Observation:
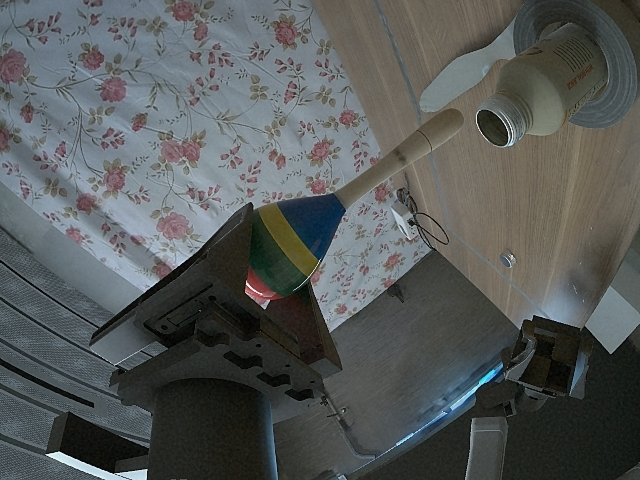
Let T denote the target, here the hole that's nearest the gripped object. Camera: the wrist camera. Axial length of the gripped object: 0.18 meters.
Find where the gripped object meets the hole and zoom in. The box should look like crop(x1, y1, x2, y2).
crop(380, 10, 560, 190)
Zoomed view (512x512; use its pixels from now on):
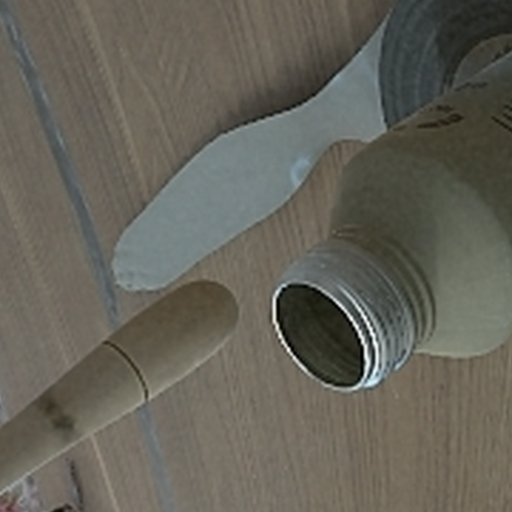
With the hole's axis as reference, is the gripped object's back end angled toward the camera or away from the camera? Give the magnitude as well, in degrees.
away, 4.2°
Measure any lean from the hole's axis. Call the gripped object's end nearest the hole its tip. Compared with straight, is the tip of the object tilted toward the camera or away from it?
The tip is tilted 4.2° toward the camera.
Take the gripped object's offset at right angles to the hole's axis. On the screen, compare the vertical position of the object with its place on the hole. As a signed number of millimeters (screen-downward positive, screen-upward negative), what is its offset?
-20.4 mm
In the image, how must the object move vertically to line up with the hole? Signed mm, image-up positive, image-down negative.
-20.4 mm
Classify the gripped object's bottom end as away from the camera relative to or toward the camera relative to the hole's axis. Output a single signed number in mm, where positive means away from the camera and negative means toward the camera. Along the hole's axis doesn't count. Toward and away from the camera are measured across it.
-9.6
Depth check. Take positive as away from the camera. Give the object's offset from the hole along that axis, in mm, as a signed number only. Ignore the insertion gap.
-9.6
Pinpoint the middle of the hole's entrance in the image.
(318, 336)
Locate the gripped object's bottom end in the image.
(229, 296)
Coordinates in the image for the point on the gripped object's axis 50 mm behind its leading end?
(68, 411)
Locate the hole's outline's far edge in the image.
(291, 353)
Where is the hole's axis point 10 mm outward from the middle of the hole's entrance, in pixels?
(293, 355)
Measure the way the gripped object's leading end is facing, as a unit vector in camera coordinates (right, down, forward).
[0.80, -0.59, -0.06]
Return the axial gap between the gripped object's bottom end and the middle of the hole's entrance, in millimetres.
21.1 mm
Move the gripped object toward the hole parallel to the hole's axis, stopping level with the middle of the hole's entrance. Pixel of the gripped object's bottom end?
(285, 255)
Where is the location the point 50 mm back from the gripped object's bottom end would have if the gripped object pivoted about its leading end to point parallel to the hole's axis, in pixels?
(73, 408)
